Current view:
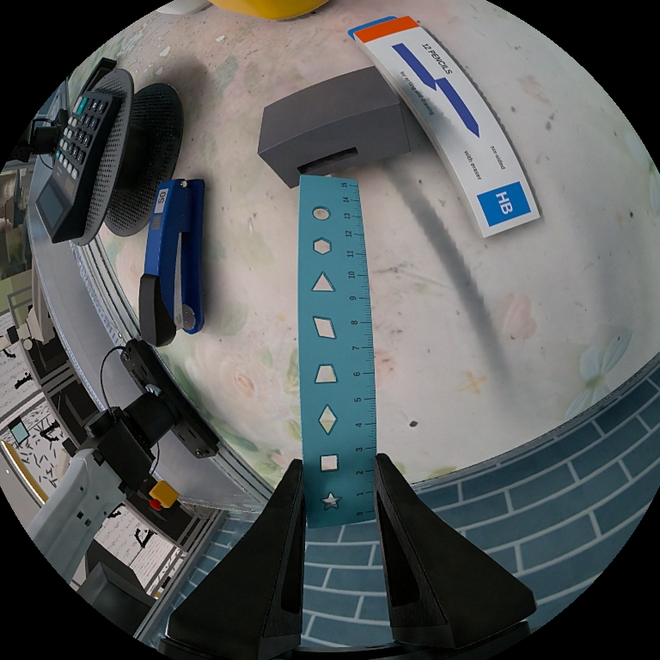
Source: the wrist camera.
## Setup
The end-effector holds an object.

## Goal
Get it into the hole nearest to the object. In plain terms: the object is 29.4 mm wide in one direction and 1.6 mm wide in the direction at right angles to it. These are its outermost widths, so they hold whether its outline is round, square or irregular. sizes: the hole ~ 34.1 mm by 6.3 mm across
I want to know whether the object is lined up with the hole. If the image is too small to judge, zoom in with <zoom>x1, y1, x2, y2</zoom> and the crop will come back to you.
<zoom>160, 100, 500, 440</zoom>
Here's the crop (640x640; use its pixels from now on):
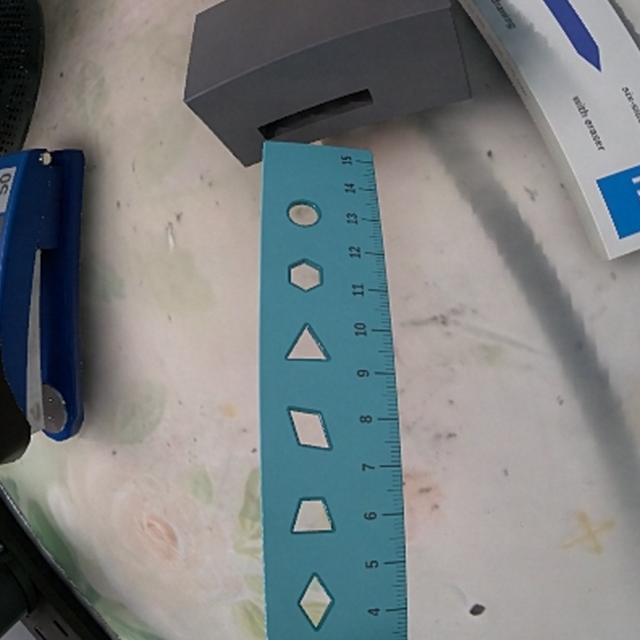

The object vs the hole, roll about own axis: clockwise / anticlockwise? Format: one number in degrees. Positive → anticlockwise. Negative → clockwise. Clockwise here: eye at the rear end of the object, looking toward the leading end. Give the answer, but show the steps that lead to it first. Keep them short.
Across its leading end, its midline runs from (263, 142) to (371, 152)
Matched to the hole, that would run from (269, 161) to (370, 132)
So it's rolled about 32° clockwise
So: -32

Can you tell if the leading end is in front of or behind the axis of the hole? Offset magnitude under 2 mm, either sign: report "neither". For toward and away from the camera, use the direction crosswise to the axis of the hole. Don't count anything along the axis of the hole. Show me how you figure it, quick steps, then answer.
Leading end at (318, 146), hole at (314, 114)
Gap along the axis ≈ 14.2 mm
Pushed straight in, it lands at (313, 114)
Its miss has a component of 0.2 px toward the viewer
Scale that way ≈ 2.48 px/mm
Offset = 0.2 / 2.48 = 0.1 mm
So: neither

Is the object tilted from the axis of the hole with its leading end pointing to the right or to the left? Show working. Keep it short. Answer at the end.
Leading end at (318, 146)
50 mm back along its center line: (326, 308)
If it were straight, that would be at (339, 306)
The difference has a component of 14.0 px to the left
At about 4.55 px/mm, that's 14.0 / 4.55 = 3.1 mm
Its rear end leans asin(3.1 / 50) = 4° that way, so its leading end points to the right
So: right

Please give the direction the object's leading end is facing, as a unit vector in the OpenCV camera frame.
[-0.03, -0.98, 0.17]

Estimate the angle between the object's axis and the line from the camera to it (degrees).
45 deg
